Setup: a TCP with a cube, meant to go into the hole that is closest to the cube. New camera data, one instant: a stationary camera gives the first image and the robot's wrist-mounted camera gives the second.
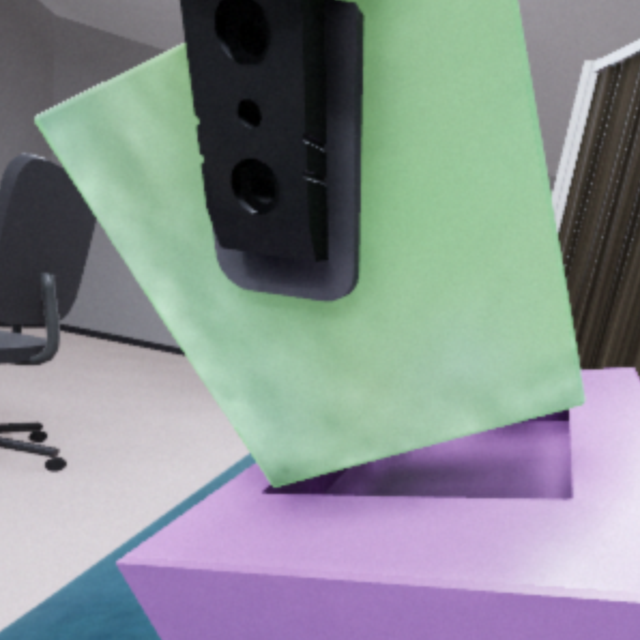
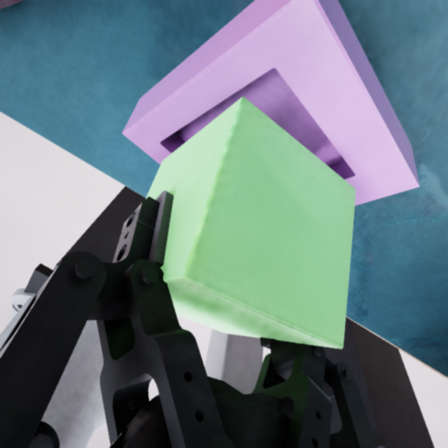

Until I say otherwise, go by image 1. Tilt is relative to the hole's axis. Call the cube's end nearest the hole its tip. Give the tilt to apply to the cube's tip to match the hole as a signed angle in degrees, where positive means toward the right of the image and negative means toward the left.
-10°

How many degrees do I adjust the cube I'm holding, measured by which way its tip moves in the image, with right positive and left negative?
-10°

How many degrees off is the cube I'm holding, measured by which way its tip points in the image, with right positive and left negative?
10°
